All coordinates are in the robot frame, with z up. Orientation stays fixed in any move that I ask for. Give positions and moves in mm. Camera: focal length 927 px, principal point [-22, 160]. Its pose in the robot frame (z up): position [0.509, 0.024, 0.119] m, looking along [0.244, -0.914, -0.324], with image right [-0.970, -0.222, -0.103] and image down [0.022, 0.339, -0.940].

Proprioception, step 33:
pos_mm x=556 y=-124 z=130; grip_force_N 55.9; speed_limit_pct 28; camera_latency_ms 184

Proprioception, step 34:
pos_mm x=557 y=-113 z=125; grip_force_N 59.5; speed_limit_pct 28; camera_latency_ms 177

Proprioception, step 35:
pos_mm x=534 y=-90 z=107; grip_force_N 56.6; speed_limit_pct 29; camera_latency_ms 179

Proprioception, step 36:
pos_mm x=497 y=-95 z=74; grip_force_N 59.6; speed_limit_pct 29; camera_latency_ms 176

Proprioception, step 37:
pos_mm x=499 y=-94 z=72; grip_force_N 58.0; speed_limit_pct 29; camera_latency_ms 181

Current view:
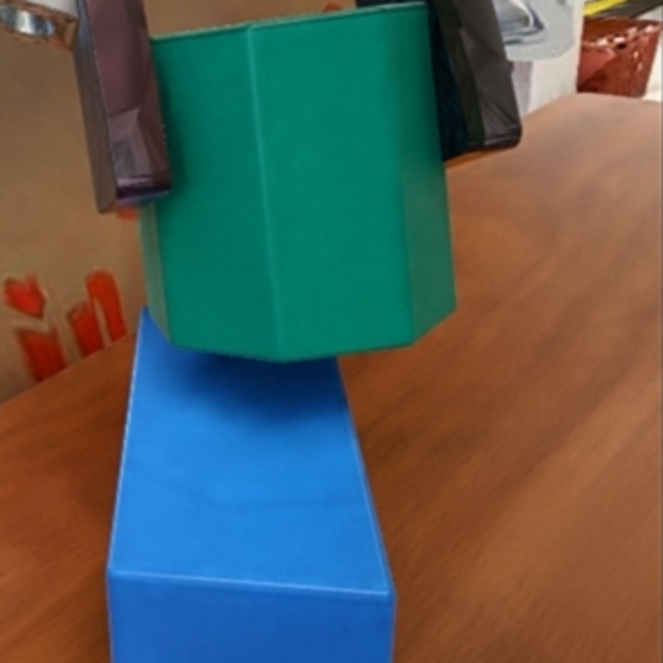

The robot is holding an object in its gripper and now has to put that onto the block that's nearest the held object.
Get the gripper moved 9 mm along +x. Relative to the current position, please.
x=9 y=0 z=0
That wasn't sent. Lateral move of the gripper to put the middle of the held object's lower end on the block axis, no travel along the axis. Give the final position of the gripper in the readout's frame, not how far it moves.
x=507 y=-83 z=72
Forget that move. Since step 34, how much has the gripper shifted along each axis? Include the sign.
x=-58 y=19 z=-53
